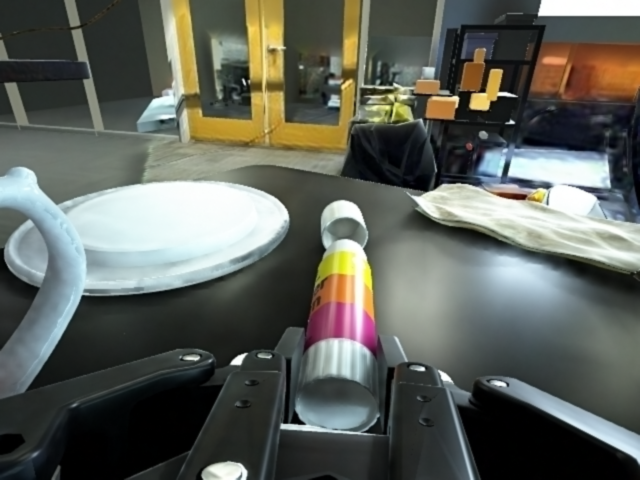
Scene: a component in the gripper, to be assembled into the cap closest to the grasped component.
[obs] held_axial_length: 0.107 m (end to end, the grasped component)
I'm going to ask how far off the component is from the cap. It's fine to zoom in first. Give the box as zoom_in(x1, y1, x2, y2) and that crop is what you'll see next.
zoom_in(240, 190, 440, 390)
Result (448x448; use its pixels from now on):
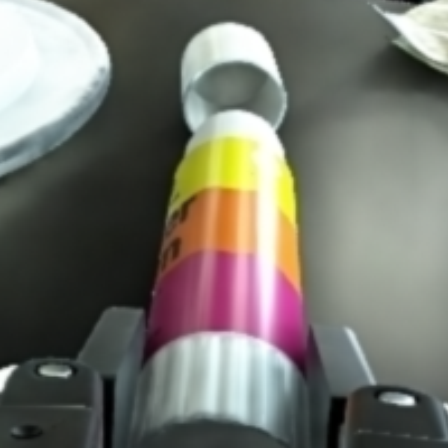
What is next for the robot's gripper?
Tilt the component's tail end 6 degrees to the right, pivoting on its leading end. Shift the component 2.0 mm to the right and 1.3 mm nearer to the camera. Then guide it straight in.
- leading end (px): (235, 149)
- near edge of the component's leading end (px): (228, 109)
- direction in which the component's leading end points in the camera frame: [0.09, -0.44, 0.89]
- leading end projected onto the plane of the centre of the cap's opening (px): (228, 110)
